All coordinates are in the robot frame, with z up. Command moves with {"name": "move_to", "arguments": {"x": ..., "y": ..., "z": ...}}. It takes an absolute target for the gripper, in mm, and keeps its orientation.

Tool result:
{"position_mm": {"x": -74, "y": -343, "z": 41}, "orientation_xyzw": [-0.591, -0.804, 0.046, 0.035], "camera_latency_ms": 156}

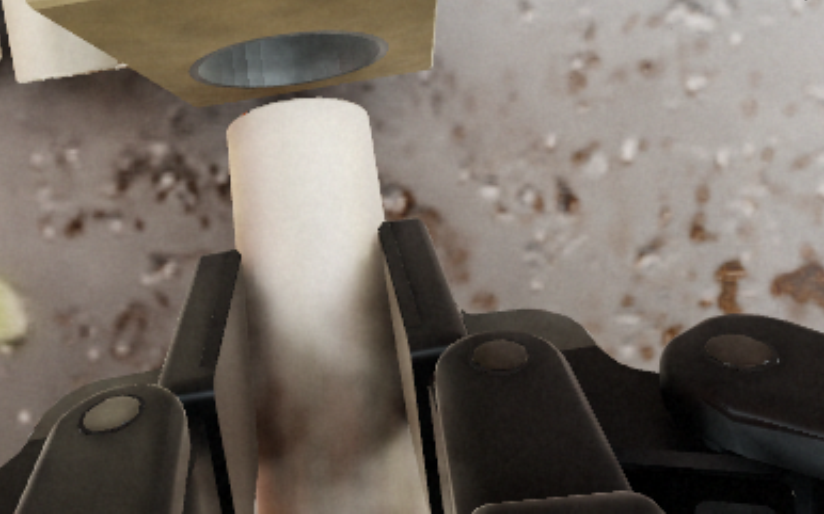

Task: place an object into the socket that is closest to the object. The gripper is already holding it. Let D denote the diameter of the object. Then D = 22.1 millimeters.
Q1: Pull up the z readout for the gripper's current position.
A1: 41
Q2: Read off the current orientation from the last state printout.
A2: [-0.591, -0.804, 0.046, 0.035]
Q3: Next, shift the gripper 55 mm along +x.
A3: {"name": "move_to", "arguments": {"x": -19, "y": -343, "z": 41}}
